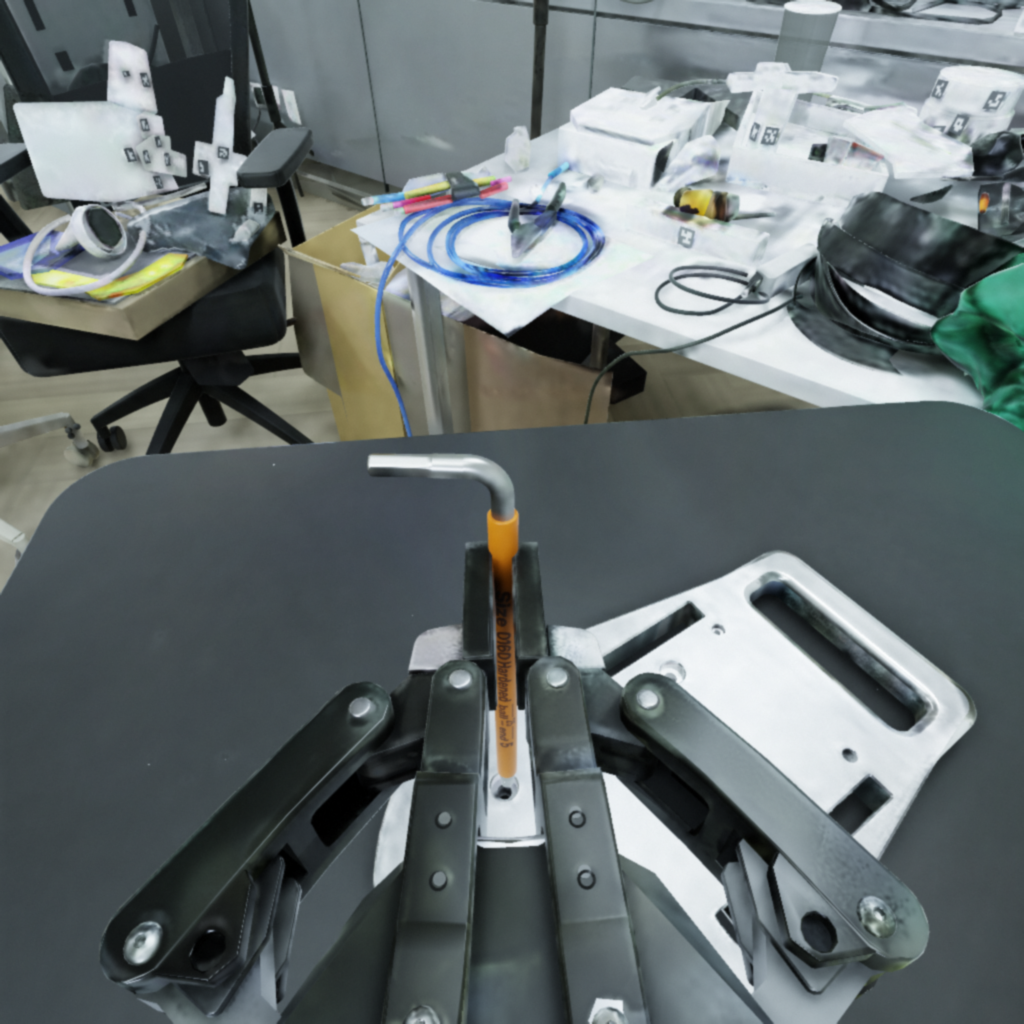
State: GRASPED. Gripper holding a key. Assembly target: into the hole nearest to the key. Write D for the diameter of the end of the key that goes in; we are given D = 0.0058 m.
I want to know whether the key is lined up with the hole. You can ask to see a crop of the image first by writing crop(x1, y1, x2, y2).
crop(440, 750, 590, 900)
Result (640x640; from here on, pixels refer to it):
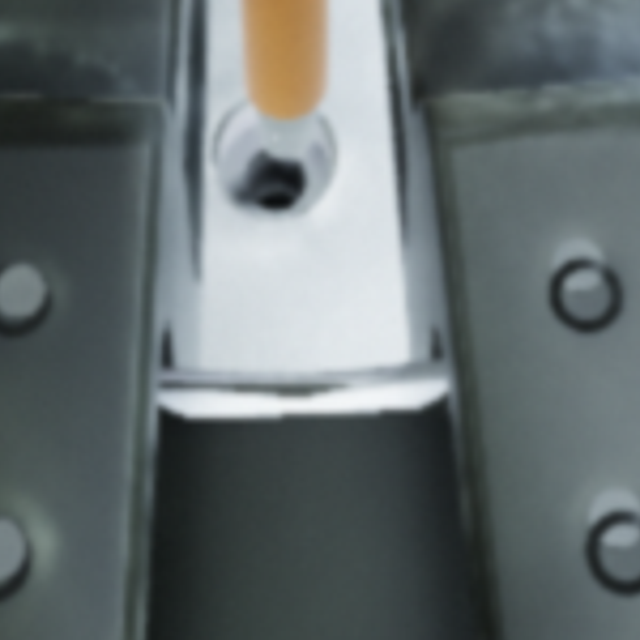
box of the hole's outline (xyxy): [216, 97, 330, 215]
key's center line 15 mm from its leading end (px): [285, 59]
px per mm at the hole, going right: 9.7

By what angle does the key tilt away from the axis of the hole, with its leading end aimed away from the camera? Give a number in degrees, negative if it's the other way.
-5
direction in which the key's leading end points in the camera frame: [0.01, 0.75, 0.66]
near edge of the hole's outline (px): [276, 215]
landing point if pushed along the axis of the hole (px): [292, 255]
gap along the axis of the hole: 31 mm
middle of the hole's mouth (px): [273, 155]

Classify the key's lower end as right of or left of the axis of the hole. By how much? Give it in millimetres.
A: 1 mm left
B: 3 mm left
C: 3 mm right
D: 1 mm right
D
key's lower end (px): [287, 138]
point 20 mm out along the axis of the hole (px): [269, 79]

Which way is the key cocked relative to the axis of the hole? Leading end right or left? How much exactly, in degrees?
left, 1°

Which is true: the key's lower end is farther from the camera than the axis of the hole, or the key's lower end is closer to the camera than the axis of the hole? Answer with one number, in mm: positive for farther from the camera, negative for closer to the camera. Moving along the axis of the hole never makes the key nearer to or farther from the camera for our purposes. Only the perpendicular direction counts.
-10
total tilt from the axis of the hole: 5°
